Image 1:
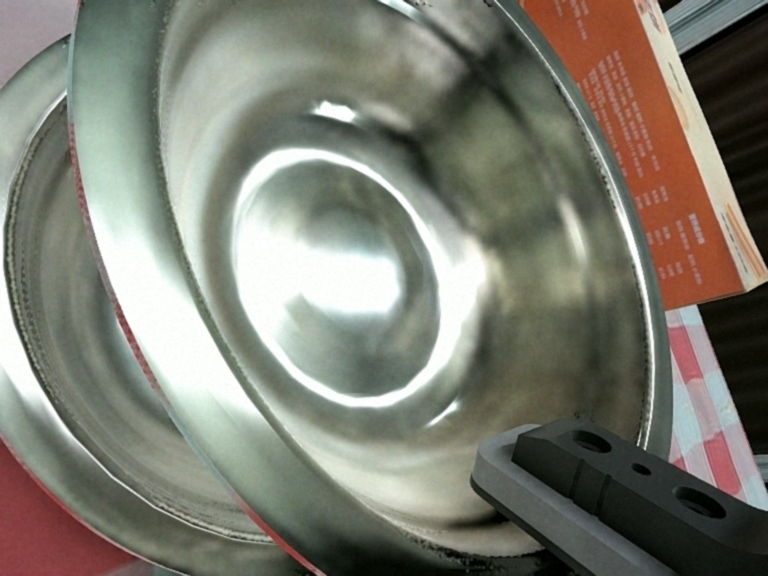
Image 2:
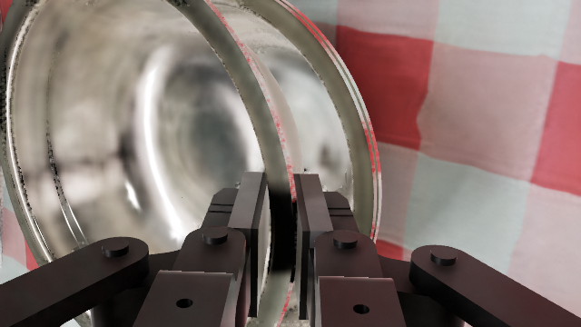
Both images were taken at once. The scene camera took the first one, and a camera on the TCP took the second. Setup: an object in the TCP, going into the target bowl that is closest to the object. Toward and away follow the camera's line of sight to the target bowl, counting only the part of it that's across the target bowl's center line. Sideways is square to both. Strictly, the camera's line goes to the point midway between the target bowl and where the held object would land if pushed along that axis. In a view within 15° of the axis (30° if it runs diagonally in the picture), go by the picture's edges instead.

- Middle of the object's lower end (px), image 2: [215, 147]
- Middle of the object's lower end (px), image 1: [355, 273]
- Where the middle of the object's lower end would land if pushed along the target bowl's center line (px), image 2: [219, 146]
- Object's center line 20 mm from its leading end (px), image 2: [173, 160]
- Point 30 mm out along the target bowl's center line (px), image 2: [151, 189]
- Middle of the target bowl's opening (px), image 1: [320, 266]
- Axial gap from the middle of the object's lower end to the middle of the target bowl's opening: 2 mm
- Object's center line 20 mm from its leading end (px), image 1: [409, 244]
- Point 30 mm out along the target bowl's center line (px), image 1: [402, 217]
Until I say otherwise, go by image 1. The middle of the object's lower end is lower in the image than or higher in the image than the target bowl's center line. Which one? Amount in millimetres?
Lower, 5 mm
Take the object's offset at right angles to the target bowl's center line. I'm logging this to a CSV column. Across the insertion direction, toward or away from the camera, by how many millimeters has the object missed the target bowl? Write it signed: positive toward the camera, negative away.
-7
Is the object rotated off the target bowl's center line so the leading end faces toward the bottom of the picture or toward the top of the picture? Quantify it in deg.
0°
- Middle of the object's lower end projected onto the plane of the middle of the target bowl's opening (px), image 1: [350, 275]
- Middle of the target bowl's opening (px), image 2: [214, 166]
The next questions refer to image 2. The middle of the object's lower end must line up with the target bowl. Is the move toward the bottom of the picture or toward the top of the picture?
Down
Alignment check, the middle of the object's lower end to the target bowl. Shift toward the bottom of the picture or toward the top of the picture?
Down
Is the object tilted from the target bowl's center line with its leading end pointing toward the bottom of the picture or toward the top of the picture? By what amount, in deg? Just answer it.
0°
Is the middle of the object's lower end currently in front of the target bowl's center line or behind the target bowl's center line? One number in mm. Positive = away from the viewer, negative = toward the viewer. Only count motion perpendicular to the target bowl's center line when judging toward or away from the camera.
-6
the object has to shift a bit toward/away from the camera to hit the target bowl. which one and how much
away, 6 mm
